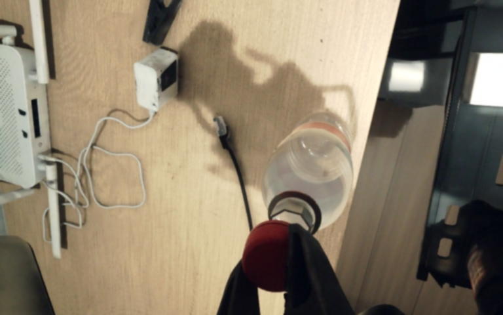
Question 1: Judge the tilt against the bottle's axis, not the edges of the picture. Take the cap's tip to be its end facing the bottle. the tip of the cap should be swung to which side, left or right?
right
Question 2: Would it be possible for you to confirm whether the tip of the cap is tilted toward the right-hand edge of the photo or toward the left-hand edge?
It is tilted toward the left-hand edge.
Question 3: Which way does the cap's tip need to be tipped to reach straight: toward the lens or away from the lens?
Toward the lens, by 3°.
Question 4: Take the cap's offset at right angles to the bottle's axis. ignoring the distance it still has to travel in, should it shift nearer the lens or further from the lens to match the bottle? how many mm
further from the lens, 3 mm
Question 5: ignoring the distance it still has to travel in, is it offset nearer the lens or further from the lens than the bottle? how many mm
nearer the lens, 3 mm
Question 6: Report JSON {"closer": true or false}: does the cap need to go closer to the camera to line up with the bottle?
{"closer": false}
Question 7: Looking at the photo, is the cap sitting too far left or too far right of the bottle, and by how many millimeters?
Too far left, 2 mm
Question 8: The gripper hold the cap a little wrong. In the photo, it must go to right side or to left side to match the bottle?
Right side
